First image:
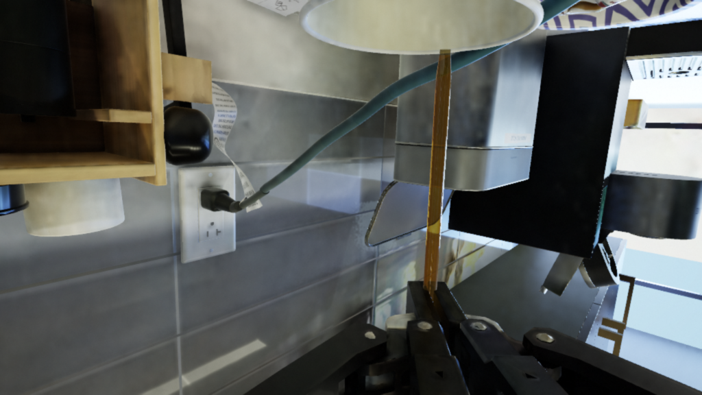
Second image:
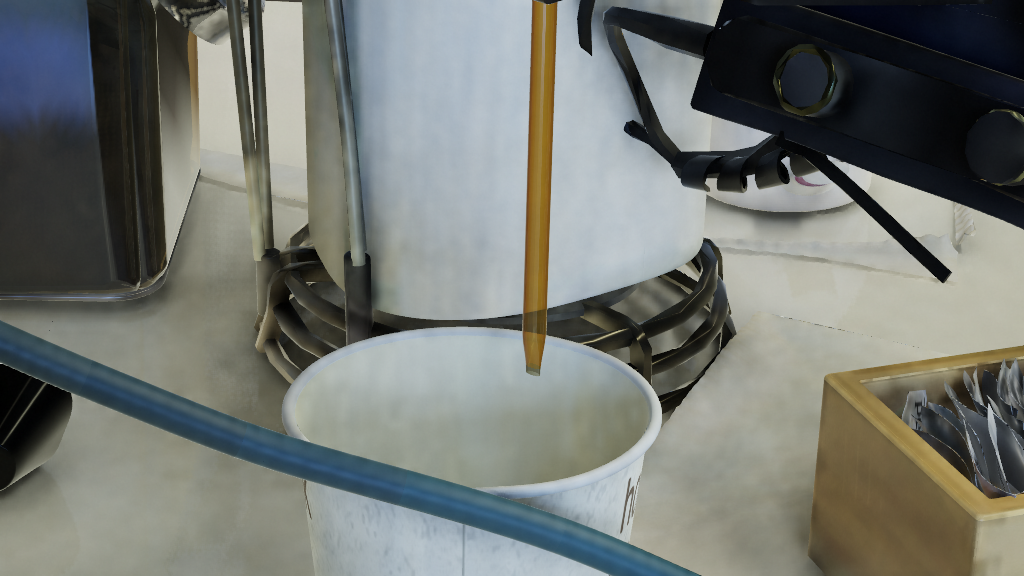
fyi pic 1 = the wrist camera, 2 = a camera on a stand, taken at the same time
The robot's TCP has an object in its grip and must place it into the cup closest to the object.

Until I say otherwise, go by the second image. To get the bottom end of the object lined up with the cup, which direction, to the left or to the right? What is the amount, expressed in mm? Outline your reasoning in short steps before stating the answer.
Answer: Leading end at (532, 373), cup at (472, 404)
Gap along the axis ≈ 8.7 mm
Pushed straight in, it lands at (532, 406)
Its miss has a component of 59.8 px to the right
Scale that way ≈ 4.25 px/mm
Offset = 59.8 / 4.25 = 14.1 mm
So: 14.1 mm left
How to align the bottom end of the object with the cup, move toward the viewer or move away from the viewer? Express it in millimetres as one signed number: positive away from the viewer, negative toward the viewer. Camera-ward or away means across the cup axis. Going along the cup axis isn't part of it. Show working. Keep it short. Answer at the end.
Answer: The second image: leading end at (532, 373), cup at (472, 404)
The first image: leading end at (445, 49), cup at (414, 30)
Let g be the gap along the axis, d the offset away from the second image's camera, and s the offset to the right in the second image
s ≈ 14.1 mm
In the second image it looks 7.4 mm out along the axis: 0.9 g + 0.44 d - 0.01 s = 7.4
In the first image it looks 6.4 mm out along the axis: 0.97 g - 0.2 d - 0.15 s = 6.4
Solving: g = 8.7 mm, d = -0.6 mm
So: 0.6
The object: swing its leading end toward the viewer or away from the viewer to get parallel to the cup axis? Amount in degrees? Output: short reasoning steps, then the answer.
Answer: Leading end at (532, 373)
50 mm back along its center line: (539, 176)
If it were straight, that would be at (538, 173)
The difference has a component of 2.6 px toward the viewer
At about 1.6 px/mm, that's 2.6 / 1.6 = 1.6 mm
Its rear end leans asin(1.6 / 50) = 2° that way, so its leading end points away from the viewer
So: 2° toward
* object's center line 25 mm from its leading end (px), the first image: (440, 119)
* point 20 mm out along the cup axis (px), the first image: (410, 83)
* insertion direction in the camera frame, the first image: [0.04, -0.98, -0.18]
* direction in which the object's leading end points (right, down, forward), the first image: [0.02, -0.98, -0.20]
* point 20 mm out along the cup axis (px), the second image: (473, 326)
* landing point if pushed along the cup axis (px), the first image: (447, 24)
